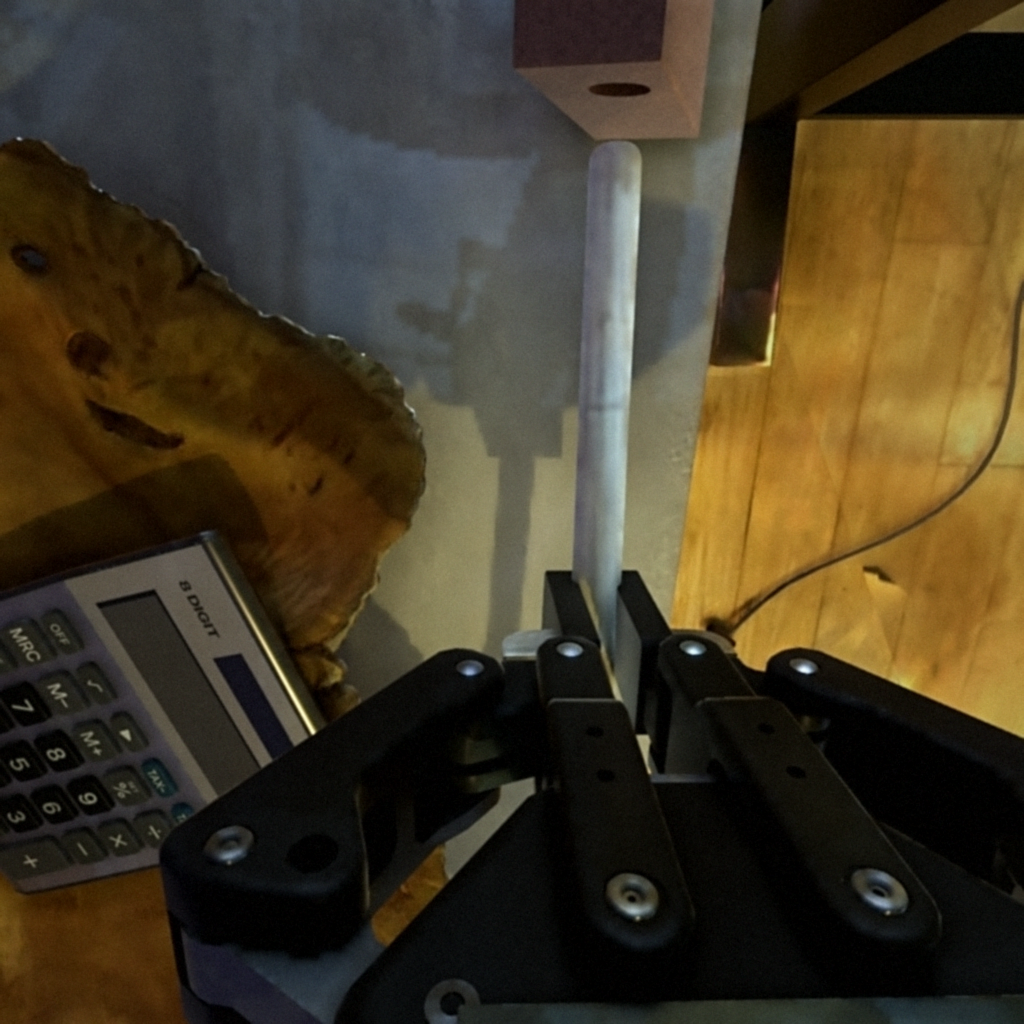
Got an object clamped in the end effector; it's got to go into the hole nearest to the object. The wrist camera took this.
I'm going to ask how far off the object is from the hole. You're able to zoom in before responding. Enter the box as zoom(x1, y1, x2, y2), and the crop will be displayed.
zoom(480, 60, 750, 330)
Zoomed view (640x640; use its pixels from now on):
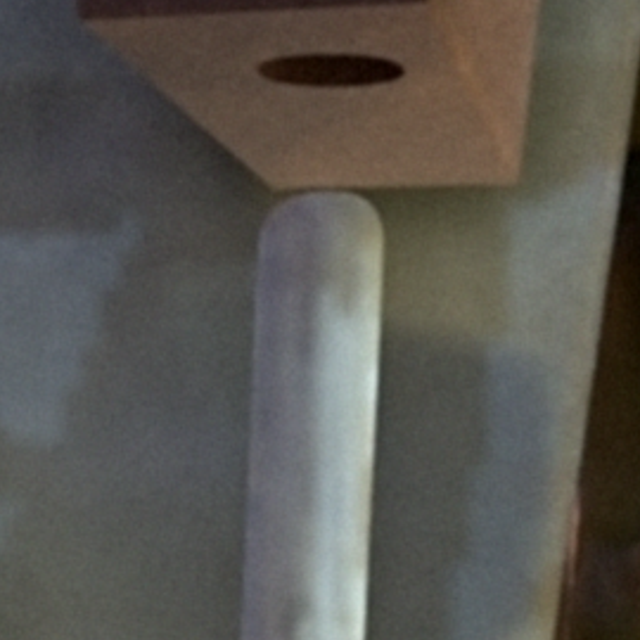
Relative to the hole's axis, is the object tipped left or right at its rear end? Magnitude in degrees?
right, 3 deg
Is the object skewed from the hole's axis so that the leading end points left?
yes
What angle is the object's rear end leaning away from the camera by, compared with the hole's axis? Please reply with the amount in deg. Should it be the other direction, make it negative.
-9
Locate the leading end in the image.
[323, 196]
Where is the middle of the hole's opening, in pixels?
[330, 71]
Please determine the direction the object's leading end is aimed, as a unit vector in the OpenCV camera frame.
[0.02, -0.99, -0.15]
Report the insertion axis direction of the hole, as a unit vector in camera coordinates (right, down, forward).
[0.05, -0.95, -0.31]
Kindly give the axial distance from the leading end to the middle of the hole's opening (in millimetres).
10.5 mm
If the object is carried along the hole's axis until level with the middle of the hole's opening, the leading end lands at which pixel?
[334, 64]
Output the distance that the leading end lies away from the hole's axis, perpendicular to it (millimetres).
2.3 mm
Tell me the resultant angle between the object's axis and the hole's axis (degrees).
10 deg
